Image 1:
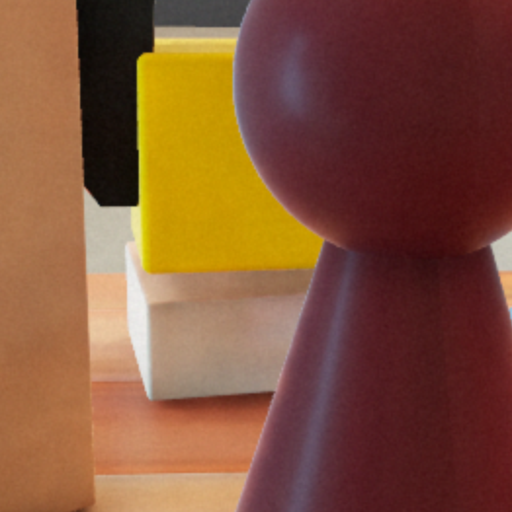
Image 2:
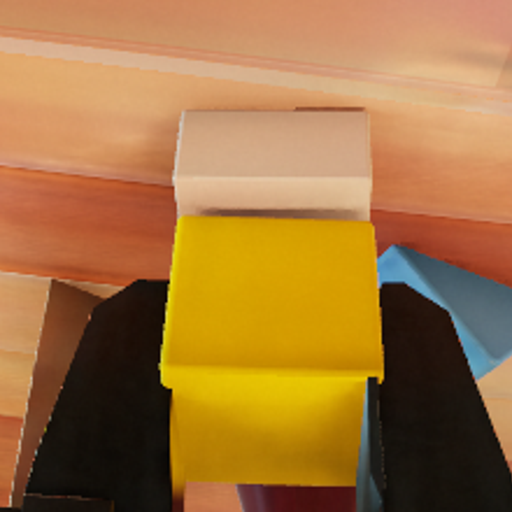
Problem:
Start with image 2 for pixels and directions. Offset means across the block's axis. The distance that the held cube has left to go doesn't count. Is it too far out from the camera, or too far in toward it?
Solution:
Too far out from the camera, 5 mm.
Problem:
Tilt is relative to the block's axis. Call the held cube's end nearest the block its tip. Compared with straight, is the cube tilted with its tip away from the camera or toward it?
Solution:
It's tilted with its tip away from the camera.
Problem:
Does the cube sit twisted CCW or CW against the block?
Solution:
It sits twisted 3° CW.
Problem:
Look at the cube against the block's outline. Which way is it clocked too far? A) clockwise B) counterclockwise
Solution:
A
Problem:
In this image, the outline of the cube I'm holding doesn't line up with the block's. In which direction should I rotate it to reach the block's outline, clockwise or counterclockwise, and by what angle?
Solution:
Counterclockwise, 3°.
